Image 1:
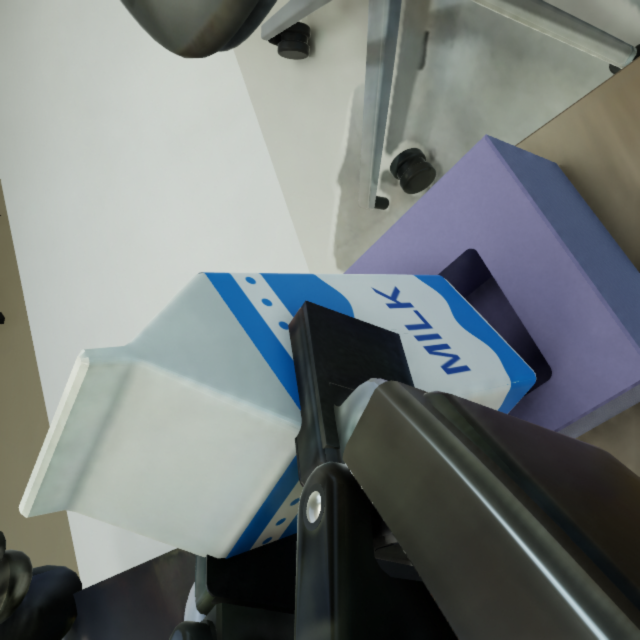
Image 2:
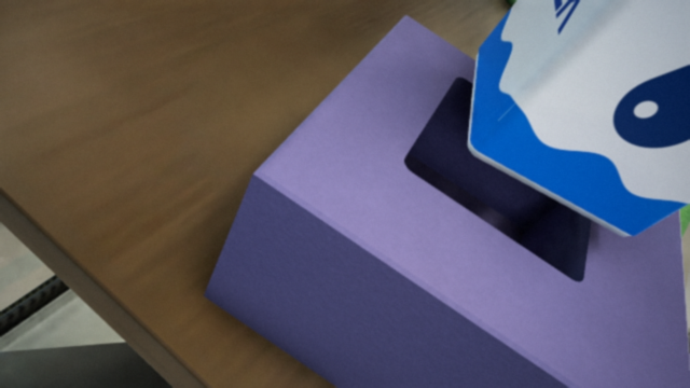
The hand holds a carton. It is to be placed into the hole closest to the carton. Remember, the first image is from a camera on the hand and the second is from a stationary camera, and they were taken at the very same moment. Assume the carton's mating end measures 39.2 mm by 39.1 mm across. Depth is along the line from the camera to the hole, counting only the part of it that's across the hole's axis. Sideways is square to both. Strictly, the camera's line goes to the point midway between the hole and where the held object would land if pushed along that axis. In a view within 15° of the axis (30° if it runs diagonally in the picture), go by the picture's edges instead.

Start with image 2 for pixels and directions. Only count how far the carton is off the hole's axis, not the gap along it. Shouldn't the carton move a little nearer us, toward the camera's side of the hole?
Yes
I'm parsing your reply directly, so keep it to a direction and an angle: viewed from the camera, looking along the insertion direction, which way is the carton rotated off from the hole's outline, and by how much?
counterclockwise 12.7°
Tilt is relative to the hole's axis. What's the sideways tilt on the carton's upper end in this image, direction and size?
Right, 3.2°
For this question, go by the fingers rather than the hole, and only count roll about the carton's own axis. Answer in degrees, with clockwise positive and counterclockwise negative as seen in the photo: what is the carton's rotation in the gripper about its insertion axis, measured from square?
-3.7°
